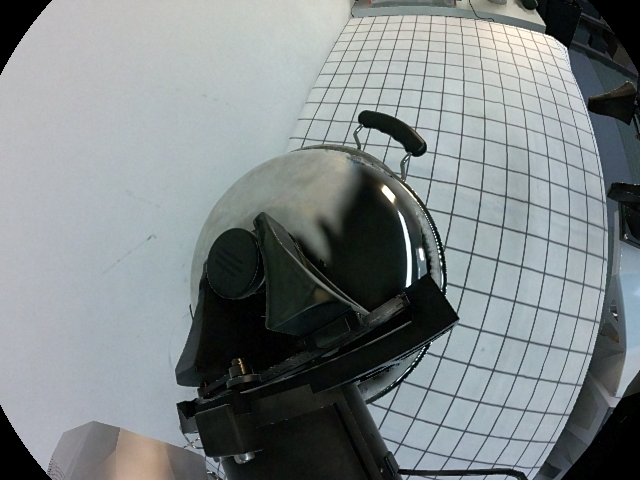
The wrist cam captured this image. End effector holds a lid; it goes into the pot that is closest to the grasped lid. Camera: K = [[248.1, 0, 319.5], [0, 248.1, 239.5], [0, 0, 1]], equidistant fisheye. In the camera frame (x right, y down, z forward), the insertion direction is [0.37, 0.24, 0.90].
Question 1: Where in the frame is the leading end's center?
[297, 277]

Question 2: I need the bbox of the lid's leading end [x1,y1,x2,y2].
[201, 152, 445, 413]

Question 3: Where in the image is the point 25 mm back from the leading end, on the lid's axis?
[281, 273]

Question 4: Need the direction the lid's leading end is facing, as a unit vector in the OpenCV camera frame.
[0.37, 0.24, 0.90]

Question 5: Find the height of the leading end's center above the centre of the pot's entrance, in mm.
42 mm

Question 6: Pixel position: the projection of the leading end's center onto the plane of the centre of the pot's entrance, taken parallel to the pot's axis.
[318, 282]

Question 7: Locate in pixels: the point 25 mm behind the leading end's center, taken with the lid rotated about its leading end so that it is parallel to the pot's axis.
[280, 273]

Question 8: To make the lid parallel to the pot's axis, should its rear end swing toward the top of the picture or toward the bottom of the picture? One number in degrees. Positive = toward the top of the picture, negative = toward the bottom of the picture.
0

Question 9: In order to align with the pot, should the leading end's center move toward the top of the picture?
yes

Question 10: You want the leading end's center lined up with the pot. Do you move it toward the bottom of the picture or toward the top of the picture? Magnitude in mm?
up, 29 mm

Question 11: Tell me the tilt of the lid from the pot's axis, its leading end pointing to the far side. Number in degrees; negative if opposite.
0

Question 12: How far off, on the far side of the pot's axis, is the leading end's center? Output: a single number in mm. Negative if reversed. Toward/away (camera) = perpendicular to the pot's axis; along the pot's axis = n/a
-34

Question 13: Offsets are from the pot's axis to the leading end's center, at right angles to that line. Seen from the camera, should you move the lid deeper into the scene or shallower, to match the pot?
Deeper

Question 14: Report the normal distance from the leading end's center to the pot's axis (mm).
45 mm
